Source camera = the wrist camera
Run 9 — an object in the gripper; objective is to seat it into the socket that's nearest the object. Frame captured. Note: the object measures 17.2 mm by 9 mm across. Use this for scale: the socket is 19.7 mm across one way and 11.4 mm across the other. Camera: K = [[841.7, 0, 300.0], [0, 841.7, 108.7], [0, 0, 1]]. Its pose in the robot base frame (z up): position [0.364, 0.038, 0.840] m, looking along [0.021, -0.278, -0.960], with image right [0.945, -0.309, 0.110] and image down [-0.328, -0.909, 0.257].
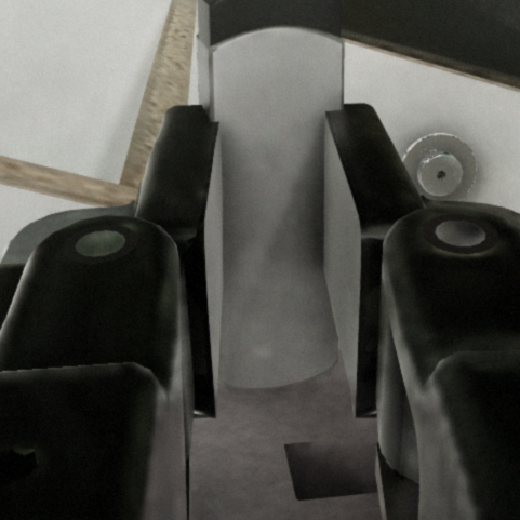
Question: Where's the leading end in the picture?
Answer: (272, 370)

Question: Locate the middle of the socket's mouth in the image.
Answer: (361, 464)

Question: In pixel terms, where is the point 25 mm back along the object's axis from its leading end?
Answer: (270, 208)

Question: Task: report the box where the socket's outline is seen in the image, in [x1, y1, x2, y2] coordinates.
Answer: [283, 431, 444, 501]

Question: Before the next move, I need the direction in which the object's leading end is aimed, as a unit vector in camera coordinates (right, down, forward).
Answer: [0.00, 0.96, 0.29]

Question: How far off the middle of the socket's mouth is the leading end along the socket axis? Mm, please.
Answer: 9.2 mm

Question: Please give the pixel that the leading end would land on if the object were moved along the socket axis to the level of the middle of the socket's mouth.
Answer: (272, 426)

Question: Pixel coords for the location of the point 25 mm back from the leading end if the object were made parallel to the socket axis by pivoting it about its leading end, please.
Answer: (273, 206)

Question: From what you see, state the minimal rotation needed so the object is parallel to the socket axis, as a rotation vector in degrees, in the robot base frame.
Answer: [-2, 1, -1]

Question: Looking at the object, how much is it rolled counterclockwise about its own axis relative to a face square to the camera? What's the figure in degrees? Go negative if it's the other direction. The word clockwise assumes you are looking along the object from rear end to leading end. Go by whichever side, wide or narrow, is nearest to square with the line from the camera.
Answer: +14

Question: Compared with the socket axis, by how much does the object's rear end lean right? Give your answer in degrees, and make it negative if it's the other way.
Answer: -1

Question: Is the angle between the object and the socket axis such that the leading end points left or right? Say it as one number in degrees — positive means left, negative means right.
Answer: -1

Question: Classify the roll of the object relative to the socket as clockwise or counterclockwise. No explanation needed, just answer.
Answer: Counterclockwise

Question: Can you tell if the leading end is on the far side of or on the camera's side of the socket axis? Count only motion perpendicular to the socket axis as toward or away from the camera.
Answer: Far side

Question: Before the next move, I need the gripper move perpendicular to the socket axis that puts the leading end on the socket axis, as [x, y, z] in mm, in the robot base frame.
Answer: [10.8, -3.7, 9.3]

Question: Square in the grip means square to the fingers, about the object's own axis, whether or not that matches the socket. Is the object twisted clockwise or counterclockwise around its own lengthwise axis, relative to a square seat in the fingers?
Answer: Counterclockwise

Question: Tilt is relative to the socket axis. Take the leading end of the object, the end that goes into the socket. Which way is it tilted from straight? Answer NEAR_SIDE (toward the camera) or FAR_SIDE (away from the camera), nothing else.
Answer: FAR_SIDE

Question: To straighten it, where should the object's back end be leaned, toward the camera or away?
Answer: It should be leaned away from the camera.

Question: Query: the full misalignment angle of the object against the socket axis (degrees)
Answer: 2
